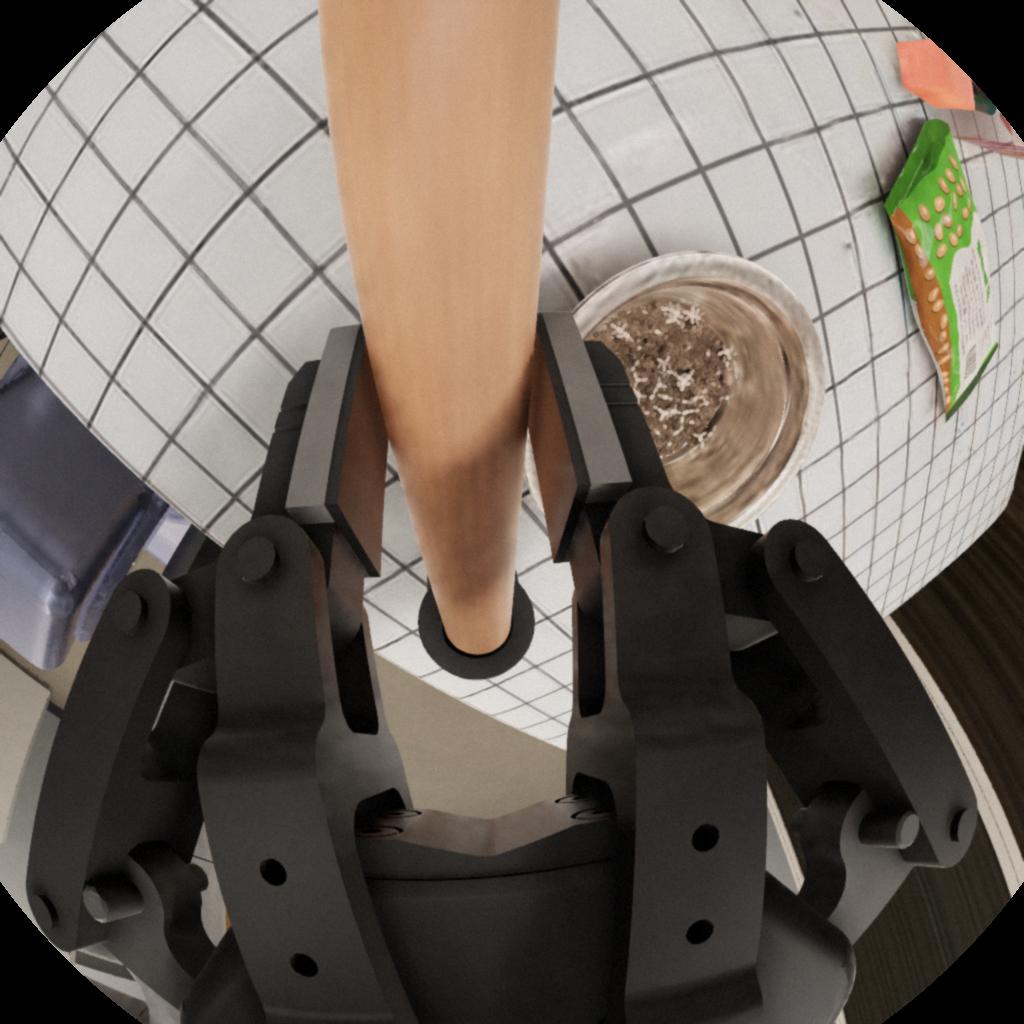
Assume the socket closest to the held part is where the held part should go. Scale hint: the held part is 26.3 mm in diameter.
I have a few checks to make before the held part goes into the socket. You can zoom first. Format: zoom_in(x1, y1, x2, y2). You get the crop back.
zoom_in(340, 450, 590, 700)
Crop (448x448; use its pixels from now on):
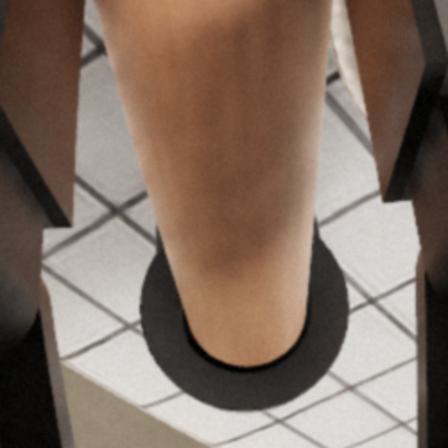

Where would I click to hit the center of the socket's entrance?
(244, 306)

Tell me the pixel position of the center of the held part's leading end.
(246, 312)

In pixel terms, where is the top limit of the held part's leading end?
(248, 260)

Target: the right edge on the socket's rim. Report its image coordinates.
(311, 307)

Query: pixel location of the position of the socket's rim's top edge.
(245, 241)

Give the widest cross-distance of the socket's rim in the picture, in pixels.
135

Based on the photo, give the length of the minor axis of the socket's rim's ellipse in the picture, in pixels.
131

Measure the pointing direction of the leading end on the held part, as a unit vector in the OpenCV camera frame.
[-0.03, 0.56, 0.83]

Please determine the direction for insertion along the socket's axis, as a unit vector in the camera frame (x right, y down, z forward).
[-0.07, 0.39, 0.92]

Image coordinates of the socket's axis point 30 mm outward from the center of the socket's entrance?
(243, 282)

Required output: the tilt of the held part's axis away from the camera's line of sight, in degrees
20

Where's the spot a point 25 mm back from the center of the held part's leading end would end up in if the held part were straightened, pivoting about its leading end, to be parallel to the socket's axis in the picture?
(246, 294)

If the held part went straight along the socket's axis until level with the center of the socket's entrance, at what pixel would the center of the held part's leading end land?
(247, 315)

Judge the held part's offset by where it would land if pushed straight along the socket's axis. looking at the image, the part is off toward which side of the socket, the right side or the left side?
the right side

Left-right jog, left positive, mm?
0.6 mm

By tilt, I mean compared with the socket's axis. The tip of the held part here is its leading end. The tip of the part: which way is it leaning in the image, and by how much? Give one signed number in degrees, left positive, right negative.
-2°

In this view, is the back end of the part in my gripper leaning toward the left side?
Yes

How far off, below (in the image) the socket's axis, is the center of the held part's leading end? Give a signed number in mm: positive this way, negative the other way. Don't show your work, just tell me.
2.1

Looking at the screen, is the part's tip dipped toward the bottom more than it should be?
Yes

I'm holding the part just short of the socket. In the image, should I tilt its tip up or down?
Up
